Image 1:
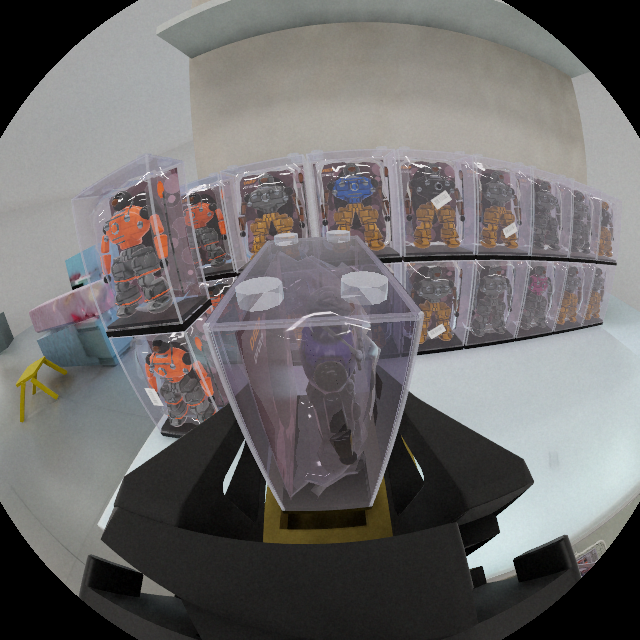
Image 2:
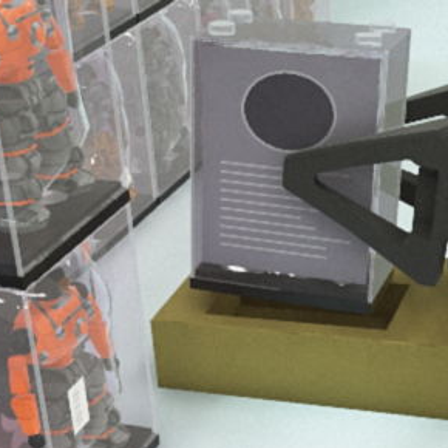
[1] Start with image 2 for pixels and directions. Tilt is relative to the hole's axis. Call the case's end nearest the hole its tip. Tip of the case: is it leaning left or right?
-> Left.

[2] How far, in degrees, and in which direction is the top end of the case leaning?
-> 5° to the right

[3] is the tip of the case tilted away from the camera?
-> no

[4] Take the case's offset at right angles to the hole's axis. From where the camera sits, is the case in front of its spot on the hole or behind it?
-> behind

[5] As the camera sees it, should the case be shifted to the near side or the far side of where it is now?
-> the near side

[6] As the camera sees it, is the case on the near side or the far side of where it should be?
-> the far side

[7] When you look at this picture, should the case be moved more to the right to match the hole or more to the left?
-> right
